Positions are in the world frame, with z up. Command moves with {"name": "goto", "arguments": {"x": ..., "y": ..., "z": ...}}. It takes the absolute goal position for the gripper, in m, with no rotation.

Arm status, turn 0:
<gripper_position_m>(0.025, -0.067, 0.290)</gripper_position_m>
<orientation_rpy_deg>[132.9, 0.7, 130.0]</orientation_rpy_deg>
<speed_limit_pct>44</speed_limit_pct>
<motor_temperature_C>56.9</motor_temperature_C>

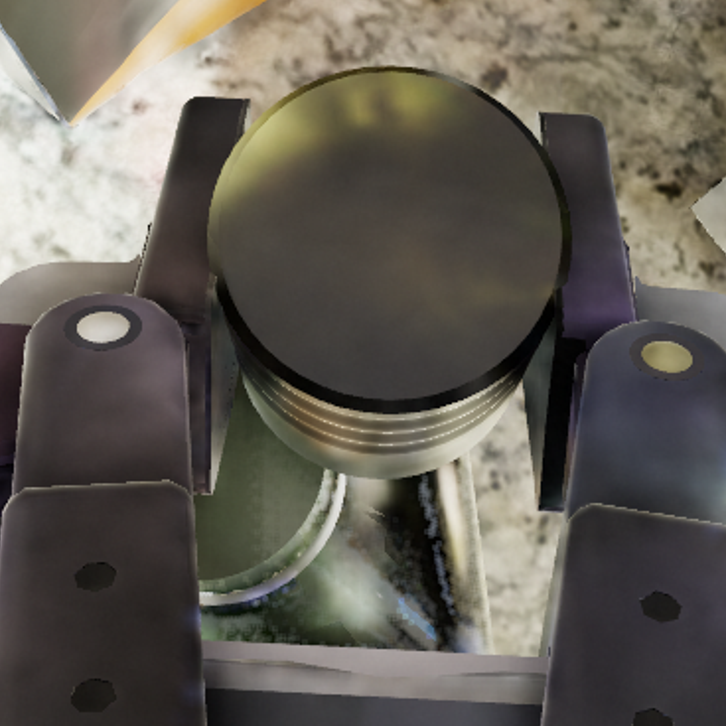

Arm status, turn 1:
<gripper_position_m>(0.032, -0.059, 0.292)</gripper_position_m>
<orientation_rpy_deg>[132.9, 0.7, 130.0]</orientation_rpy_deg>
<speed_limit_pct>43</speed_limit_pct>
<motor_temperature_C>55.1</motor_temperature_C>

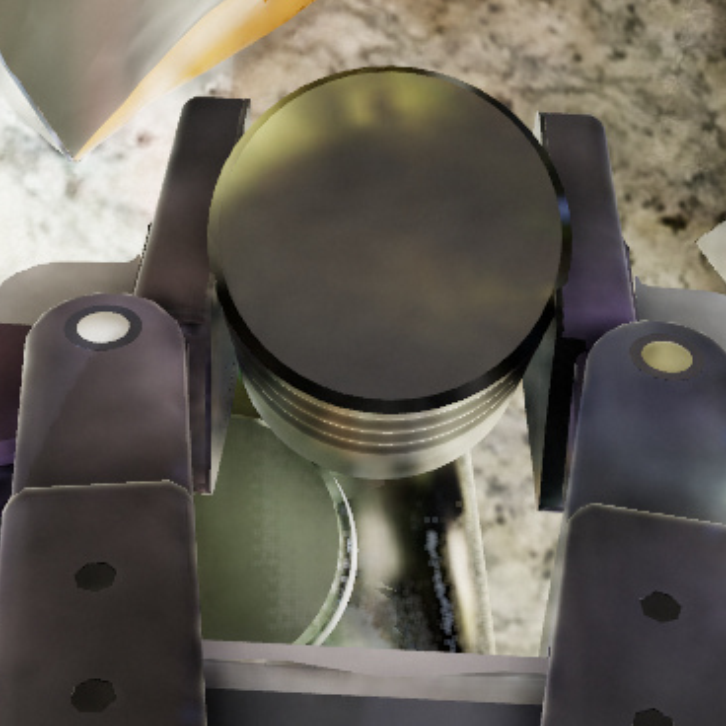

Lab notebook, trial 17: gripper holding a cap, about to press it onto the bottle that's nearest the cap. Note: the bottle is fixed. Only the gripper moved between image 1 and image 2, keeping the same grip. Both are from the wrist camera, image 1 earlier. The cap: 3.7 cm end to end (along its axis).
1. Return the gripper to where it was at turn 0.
{"name": "goto", "arguments": {"x": 0.025, "y": -0.067, "z": 0.290}}
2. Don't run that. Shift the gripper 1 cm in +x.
{"name": "goto", "arguments": {"x": 0.042, "y": -0.059, "z": 0.292}}
